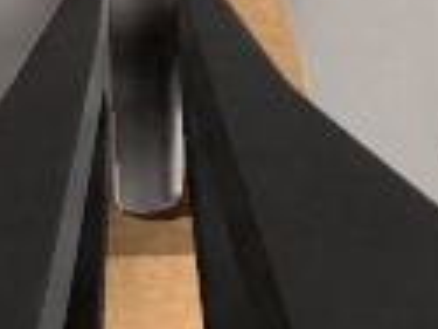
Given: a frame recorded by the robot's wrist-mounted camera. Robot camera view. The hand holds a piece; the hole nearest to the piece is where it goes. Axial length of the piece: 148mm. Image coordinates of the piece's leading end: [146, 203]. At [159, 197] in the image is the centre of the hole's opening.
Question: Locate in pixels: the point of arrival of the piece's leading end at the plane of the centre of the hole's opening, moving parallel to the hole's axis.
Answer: [146, 211]
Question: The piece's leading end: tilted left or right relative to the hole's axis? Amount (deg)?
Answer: 0 degrees
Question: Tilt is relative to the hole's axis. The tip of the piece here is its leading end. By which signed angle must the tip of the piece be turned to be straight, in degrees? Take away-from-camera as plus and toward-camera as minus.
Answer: +3°
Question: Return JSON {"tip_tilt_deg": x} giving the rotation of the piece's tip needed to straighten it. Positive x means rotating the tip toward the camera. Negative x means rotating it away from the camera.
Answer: {"tip_tilt_deg": -3}
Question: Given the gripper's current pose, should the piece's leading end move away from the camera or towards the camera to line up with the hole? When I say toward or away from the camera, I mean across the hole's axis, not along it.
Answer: away
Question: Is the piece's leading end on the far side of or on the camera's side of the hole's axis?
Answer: camera's side
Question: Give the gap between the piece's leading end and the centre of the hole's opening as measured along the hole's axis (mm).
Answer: 2 mm
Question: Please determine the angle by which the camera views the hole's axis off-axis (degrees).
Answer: 36 degrees
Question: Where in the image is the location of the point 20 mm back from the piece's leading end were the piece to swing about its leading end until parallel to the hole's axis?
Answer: [145, 124]
